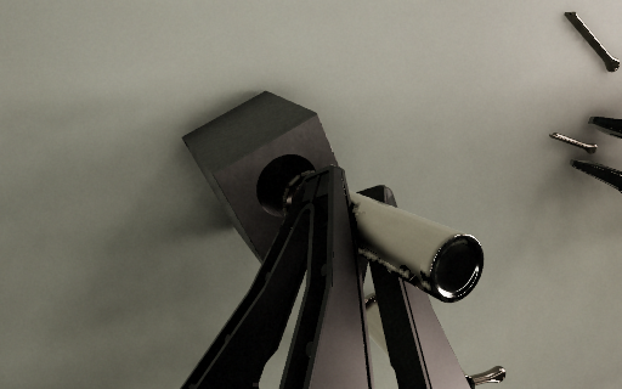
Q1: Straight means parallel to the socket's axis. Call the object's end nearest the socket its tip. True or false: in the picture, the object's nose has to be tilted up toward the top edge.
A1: True
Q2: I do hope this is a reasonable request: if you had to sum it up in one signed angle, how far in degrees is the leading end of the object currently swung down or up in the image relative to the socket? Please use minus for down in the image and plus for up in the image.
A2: -7°
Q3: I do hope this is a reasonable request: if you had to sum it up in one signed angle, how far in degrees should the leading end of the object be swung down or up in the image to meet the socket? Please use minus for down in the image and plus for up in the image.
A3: +7°
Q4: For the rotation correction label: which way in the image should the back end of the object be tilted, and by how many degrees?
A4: Left, 3°
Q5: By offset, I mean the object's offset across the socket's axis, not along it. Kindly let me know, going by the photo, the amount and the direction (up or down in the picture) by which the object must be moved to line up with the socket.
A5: Up, 2.0 mm
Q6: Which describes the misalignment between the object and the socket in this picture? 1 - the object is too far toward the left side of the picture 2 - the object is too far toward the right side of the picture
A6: 2
